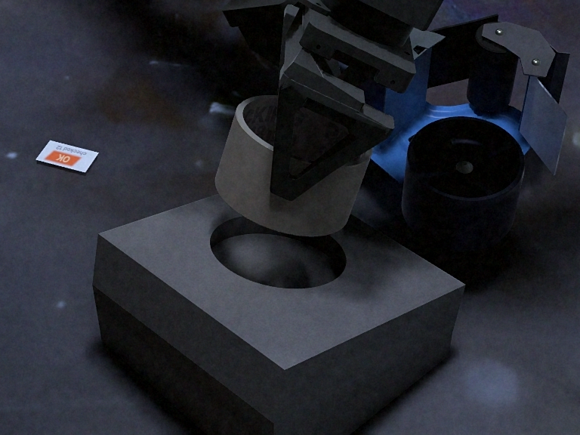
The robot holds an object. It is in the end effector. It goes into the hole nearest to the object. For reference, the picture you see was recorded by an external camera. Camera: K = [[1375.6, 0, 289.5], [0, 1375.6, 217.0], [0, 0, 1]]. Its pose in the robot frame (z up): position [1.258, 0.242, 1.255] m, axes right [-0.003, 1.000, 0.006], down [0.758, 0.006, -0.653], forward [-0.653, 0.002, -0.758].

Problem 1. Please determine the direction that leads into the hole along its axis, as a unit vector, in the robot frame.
[0.33, -0.16, -0.93]

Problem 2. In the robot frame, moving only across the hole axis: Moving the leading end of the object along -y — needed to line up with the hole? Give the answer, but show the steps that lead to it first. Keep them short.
Move right ≈ 3.9 mm, along [0.13, 0.98, -0.12]
Move farther from the camera ≈ -4.5 mm, along [-0.93, 0.09, -0.35]
y: 3.9 × 0.98 + -4.5 × 0.09 = 3.4 mm
Answer: no

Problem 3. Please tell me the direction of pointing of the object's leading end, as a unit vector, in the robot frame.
[0.32, -0.28, -0.90]

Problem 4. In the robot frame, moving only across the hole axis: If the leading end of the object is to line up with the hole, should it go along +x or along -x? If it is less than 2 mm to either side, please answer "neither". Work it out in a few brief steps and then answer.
Move right ≈ 3.9 mm, along [0.13, 0.98, -0.12]
Move farther from the camera ≈ -4.5 mm, along [-0.93, 0.09, -0.35]
x: 3.9 × 0.13 + -4.5 × -0.93 = 4.7 mm
Answer: +x

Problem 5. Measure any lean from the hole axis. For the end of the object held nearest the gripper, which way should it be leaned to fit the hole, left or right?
left

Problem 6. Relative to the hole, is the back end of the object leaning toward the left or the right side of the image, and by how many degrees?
Toward the right side, 7 degrees

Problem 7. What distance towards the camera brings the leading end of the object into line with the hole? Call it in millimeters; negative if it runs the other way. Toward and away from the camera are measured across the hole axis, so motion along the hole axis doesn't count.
4.5

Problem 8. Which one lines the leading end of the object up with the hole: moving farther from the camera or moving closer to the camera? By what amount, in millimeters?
4.5 mm closer

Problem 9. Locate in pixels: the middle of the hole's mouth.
[278, 250]

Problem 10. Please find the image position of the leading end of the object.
[281, 198]

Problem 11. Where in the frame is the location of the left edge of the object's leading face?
[215, 177]

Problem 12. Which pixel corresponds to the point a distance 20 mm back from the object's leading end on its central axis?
[291, 170]

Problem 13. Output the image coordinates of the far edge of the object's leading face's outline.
[287, 167]

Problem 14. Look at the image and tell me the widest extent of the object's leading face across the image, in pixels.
139

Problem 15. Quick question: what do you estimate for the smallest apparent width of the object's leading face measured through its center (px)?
64

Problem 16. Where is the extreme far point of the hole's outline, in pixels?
[284, 216]

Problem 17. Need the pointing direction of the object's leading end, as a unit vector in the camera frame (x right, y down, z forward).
[-0.29, 0.83, 0.47]

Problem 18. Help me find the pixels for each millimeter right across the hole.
1.6

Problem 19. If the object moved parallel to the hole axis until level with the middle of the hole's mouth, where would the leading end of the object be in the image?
[272, 245]
